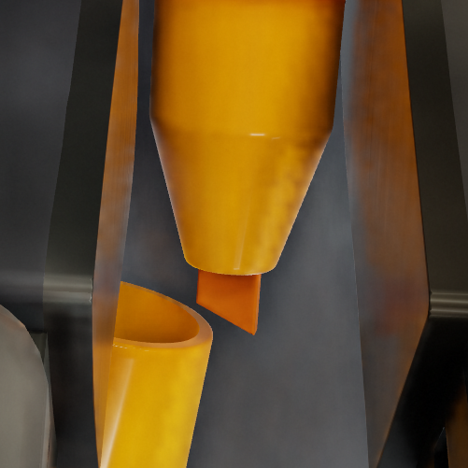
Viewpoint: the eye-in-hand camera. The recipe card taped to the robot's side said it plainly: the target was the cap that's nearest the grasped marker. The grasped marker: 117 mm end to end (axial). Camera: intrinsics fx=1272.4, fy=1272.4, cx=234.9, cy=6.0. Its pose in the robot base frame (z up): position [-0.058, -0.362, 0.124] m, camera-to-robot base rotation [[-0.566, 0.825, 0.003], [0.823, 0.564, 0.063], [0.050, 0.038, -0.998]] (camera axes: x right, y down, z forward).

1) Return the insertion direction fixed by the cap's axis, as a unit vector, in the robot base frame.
[0.94, 0.35, -0.03]

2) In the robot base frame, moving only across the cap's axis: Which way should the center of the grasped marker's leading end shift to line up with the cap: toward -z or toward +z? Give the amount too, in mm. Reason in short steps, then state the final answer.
Move to the right ≈ -9.2 mm, along [-0.34, 0.94, 0.07]
Move away from the viewer ≈ 2.5 mm, along [-0.05, 0.06, -1.00]
z: -9.2 × 0.07 + 2.5 × -1.0 = -3.1 mm
Final answer: -z, 3.1 mm

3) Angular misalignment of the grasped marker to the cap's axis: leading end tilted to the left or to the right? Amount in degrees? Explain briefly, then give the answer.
Leading end at (233, 329)
20 mm back along its center line: (252, 68)
If it were straight, that would be at (299, 76)
The difference has a component of 47.3 px to the left
At about 13.29 px/mm, that's 47.3 / 13.29 = 3.6 mm
Its tail end leans asin(3.6 / 20) = 10° that way, so its leading end points to the right
Final answer: Right, 10°

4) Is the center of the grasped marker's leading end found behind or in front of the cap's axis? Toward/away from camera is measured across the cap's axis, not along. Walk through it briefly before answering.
Leading end at (233, 329), cap at (114, 308)
Gap along the axis ≈ 1.5 mm
Pushed straight in, it lands at (228, 348)
Its miss has a component of 9.8 px toward the viewer
Scale that way ≈ 4.0 px/mm
Offset = 9.8 / 4.0 = 2.4 mm
Final answer: In front

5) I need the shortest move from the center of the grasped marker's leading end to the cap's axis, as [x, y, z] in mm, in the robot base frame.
[3.0, -8.5, -3.1]

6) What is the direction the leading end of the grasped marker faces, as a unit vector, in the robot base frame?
[0.86, 0.51, -0.01]

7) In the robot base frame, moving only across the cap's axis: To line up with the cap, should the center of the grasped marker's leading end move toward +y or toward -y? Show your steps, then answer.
Move to the right ≈ -9.2 mm, along [-0.34, 0.94, 0.07]
Move away from the viewer ≈ 2.5 mm, along [-0.05, 0.06, -1.00]
y: -9.2 × 0.94 + 2.5 × 0.06 = -8.5 mm
Final answer: -y

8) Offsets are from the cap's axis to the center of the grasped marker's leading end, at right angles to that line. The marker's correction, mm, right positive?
-9.2 mm

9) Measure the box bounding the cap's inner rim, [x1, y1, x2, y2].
[29, 276, 199, 343]

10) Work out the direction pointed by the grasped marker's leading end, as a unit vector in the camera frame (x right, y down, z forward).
[-0.07, 1.00, 0.05]

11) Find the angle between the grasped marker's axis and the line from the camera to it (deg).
73°

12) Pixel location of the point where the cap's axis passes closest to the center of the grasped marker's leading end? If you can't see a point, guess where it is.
(119, 290)
